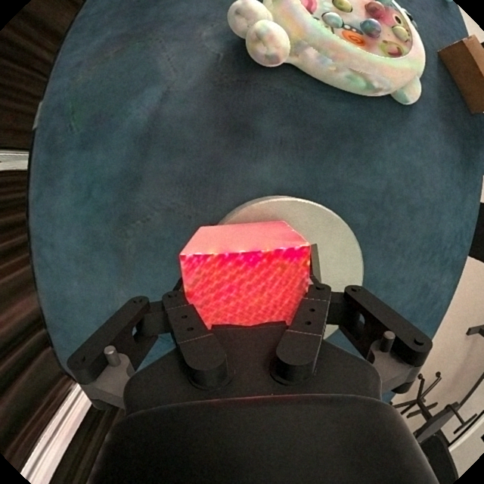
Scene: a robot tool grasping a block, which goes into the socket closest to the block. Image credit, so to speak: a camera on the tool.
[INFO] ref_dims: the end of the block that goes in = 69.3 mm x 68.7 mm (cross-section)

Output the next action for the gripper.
Twist the block 10° counterclockwise, as seen from its tail end. Shift the block 27.3 mm right and 34.8 mm farther from the camera. Then guide it straight in.

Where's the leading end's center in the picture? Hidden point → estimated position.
(244, 264)

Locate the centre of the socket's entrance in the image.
(284, 290)

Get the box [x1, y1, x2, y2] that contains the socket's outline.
[235, 243, 324, 329]

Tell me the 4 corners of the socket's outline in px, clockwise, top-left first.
(235, 262), (316, 243), (324, 311), (254, 329)

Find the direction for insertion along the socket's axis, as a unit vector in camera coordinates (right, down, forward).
[-0.01, -0.25, 0.97]

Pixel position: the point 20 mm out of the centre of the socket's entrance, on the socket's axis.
(288, 301)

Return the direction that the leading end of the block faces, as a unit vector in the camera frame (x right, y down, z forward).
[-0.01, -0.26, 0.97]

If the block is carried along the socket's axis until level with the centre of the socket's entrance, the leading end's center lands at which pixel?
(244, 263)

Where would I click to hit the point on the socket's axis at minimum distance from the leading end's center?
(284, 290)

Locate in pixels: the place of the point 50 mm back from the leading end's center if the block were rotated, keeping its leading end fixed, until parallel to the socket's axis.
(246, 291)
